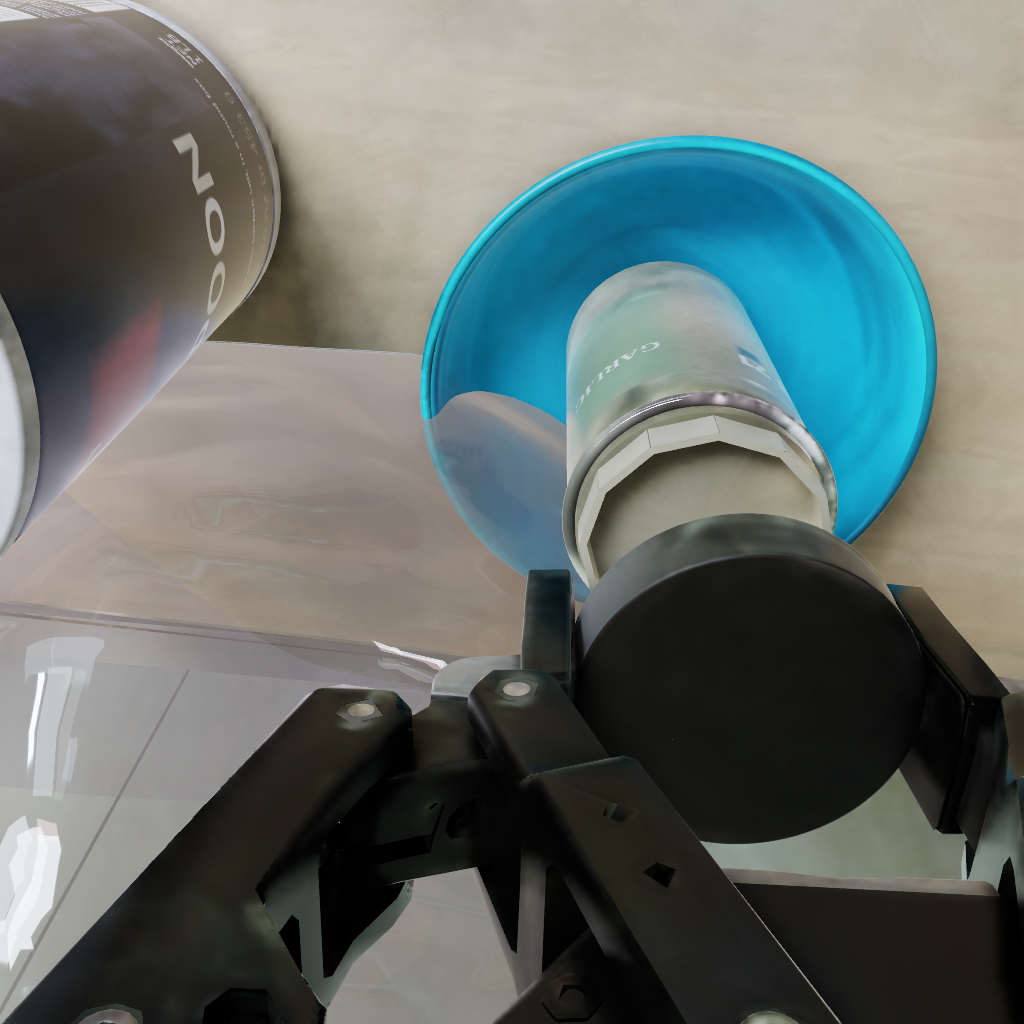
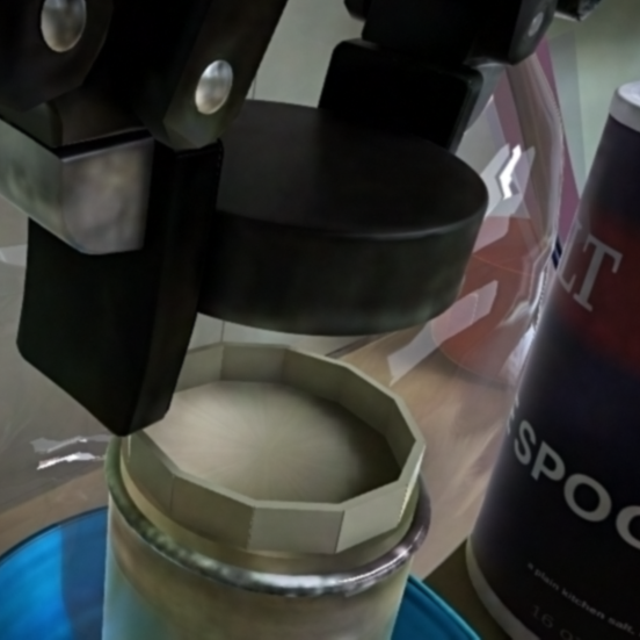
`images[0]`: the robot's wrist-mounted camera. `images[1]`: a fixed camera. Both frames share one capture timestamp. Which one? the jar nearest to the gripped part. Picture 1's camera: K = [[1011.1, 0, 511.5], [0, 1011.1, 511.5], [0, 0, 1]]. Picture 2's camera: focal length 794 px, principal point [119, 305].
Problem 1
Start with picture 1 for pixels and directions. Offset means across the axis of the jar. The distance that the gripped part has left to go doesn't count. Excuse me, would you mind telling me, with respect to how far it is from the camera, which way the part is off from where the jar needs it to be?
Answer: Too far from the camera
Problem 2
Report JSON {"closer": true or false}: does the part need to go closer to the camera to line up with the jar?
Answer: {"closer": true}
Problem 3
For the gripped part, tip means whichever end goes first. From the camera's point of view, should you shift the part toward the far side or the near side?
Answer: The near side
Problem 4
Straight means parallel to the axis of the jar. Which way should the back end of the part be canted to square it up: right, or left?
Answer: It should be canted left.
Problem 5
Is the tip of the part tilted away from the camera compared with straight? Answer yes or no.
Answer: yes
